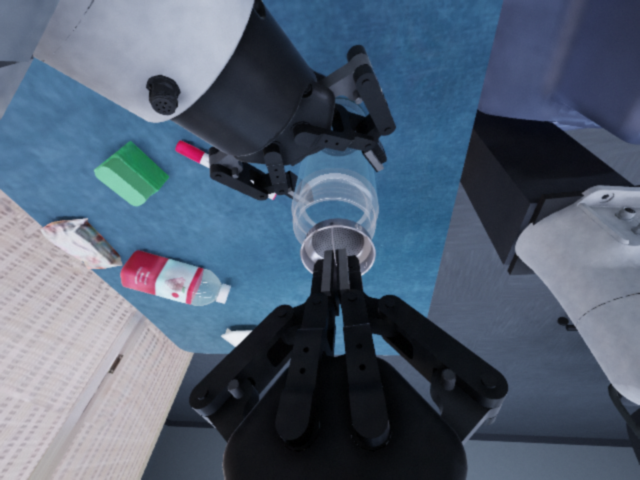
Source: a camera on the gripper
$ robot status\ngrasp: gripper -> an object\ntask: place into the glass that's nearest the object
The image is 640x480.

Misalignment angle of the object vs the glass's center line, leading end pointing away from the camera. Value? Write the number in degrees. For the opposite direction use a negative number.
6
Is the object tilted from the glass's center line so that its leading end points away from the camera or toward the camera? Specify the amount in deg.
away, 6°
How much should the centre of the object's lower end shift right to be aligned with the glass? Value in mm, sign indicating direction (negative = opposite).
-3.3
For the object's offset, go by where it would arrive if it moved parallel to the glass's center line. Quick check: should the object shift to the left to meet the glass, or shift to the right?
It should shift to the left.
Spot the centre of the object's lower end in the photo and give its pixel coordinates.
(337, 242)
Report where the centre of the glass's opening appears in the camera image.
(333, 230)
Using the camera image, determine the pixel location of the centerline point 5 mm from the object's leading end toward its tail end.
(337, 246)
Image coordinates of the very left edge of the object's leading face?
(308, 241)
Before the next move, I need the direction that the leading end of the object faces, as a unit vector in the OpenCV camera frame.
[0.06, -0.63, 0.78]
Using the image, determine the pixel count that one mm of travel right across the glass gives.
1.3
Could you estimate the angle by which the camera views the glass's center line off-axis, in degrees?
43°
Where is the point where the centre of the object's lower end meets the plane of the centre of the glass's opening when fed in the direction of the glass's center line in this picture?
(338, 230)
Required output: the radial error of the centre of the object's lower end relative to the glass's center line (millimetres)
3.3 mm
